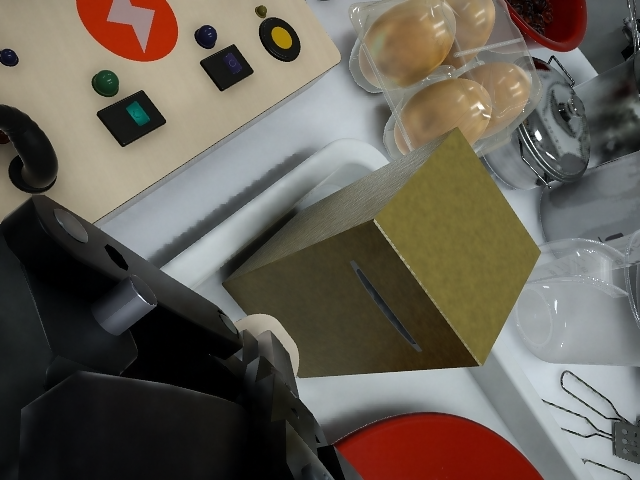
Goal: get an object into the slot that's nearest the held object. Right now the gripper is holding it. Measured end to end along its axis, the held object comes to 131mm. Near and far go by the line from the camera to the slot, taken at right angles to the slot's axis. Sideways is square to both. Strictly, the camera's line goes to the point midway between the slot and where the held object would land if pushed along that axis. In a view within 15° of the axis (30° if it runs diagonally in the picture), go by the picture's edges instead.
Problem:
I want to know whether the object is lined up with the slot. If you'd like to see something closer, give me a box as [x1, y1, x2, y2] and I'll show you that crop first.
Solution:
[70, 150, 400, 480]
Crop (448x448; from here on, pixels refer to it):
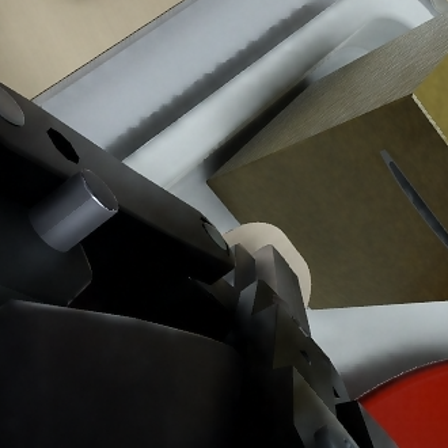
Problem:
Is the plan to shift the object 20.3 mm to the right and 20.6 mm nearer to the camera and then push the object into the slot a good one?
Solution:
No. Swing the object's rear end 4° to the right and 4° nearer to the camera, pivoting on its leading end. Then make that move, and slide it straight in.
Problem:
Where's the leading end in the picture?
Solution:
(293, 246)
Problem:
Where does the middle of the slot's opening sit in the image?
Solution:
(426, 214)
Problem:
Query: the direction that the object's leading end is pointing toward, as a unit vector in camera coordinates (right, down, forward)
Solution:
[0.63, -0.57, 0.53]
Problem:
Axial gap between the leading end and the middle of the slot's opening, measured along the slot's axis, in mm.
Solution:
19.3 mm
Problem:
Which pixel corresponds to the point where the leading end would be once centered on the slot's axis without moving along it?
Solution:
(384, 270)
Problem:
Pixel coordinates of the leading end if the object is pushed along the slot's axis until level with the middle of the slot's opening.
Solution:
(336, 197)
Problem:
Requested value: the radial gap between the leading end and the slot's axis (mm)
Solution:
28.9
